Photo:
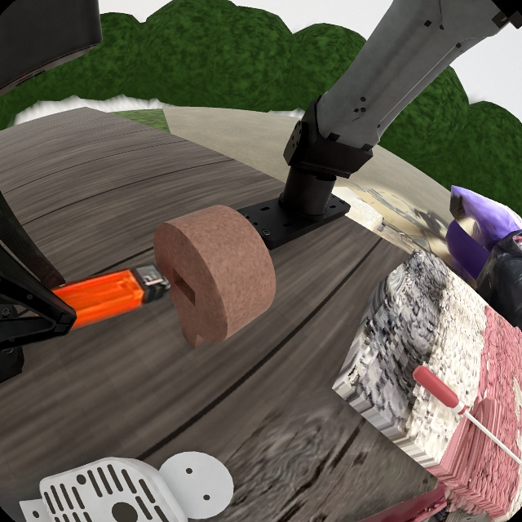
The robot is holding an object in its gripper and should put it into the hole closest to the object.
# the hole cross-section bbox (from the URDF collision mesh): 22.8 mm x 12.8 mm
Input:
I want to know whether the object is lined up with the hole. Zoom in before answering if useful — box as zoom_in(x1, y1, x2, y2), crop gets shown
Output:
zoom_in(30, 170, 240, 380)
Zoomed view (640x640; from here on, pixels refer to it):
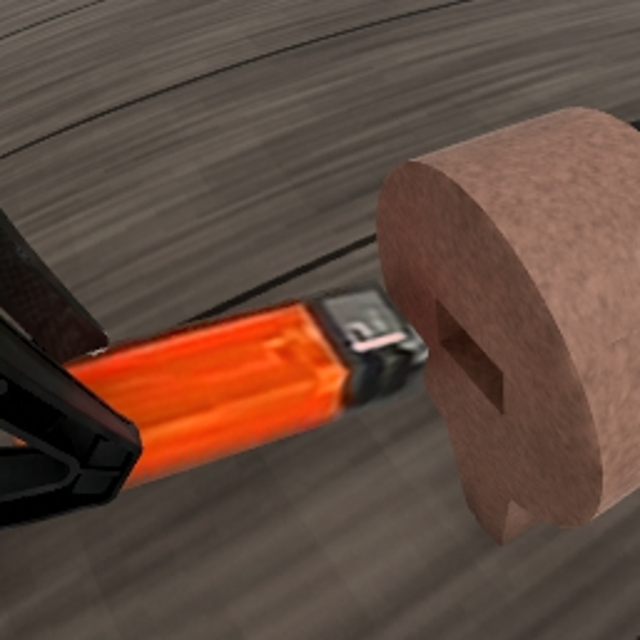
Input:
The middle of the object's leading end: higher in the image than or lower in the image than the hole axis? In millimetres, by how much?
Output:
9.8 mm higher
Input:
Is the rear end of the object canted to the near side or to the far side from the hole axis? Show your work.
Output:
If it were straight, the object would be seen about 74° from end-on
It's seen about 65° from end-on
Its rear end leans 74 - 65 = 9° to the near side, so its leading end points to the far side
Answer: near side
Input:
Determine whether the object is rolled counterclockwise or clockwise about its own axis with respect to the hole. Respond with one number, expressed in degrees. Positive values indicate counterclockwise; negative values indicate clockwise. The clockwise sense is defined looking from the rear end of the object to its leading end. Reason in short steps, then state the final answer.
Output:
Across its leading end, its midline runs from (372, 301) to (424, 371)
Matched to the hole, that would run from (372, 301) to (424, 370)
So it's rolled about 1° clockwise
Answer: -1
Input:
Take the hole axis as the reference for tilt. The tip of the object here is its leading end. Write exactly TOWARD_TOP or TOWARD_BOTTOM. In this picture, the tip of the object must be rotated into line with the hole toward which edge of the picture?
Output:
TOWARD_TOP
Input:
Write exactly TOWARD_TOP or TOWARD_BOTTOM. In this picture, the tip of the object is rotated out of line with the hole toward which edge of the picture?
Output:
TOWARD_BOTTOM
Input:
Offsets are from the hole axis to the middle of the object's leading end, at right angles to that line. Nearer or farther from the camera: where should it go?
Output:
nearer
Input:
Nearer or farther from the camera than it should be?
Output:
farther
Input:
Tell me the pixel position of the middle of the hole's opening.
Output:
(468, 356)
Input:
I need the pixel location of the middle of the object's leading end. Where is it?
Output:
(397, 334)
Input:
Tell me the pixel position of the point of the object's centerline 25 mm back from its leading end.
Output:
(282, 366)
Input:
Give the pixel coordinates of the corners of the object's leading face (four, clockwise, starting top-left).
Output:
(375, 278), (428, 348), (420, 392), (370, 323)
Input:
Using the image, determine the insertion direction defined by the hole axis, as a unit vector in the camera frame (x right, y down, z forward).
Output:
[0.69, -0.38, 0.62]
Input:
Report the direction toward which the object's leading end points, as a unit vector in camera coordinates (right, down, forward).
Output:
[0.63, -0.20, 0.75]
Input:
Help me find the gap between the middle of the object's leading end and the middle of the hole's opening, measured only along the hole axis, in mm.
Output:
7.0
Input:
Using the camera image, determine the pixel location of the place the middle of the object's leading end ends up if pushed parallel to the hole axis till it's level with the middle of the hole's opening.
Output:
(426, 320)
